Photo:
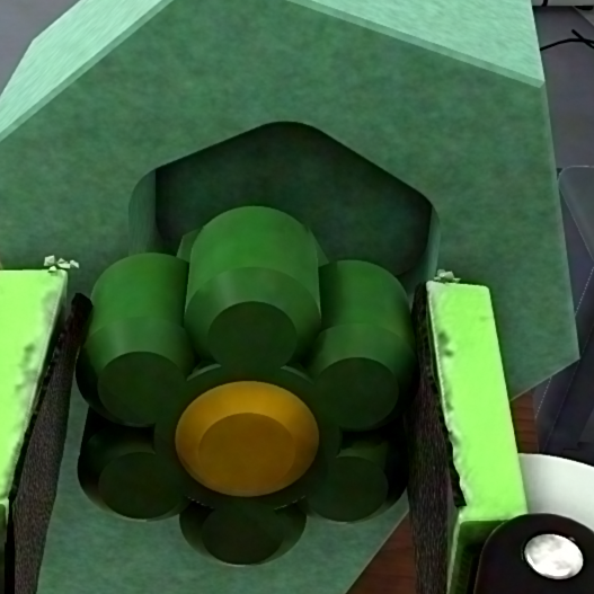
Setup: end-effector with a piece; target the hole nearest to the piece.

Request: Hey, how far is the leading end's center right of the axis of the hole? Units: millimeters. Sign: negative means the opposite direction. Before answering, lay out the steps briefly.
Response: Leading end at x=251, y=282, hole at x=282, y=268
Gap along the axis ≈ 2.8 mm
Pushed straight in, it lands at x=253, y=269
Its miss has a component of 28.0 px left
Scale that way ≈ 7.88 px/mm
Offset = 28.0 / 7.88 = 3.6 mm
So: -3.6

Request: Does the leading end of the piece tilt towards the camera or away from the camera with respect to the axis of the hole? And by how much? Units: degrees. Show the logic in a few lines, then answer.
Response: If it were straight, the piece would be seen about 35° from end-on
It's seen about 31° from end-on
Its rear end leans 35 - 31 = 4° towards the camera, so its leading end points away from the camera
So: 4° away

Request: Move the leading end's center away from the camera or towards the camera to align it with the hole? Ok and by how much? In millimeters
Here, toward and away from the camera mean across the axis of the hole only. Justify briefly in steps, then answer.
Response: Leading end at x=251, y=282, hole at x=282, y=268
Gap along the axis ≈ 2.8 mm
Pushed straight in, it lands at x=253, y=269
Its miss has a component of 5.7 px away from the camera
Scale that way ≈ 6.47 px/mm
Offset = 5.7 / 6.47 = 0.9 mm
So: 0.9 mm towards

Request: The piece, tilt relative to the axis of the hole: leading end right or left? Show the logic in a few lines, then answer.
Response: Leading end at x=251, y=282
30 mm back along its center line: x=247, y=428
If it were straight, that would be at x=221, y=443
The difference has a component of 23.2 px right
At about 9.43 px/mm, that's 23.2 / 9.43 = 2.5 mm
Its rear end leans asin(2.5 / 30) = 5° that way, so its leading end points left
So: left

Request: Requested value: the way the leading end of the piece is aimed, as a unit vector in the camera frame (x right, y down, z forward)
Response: [-0.09, -0.45, 0.89]

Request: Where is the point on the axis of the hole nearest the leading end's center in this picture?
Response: x=280, y=281

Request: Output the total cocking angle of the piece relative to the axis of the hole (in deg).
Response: 7
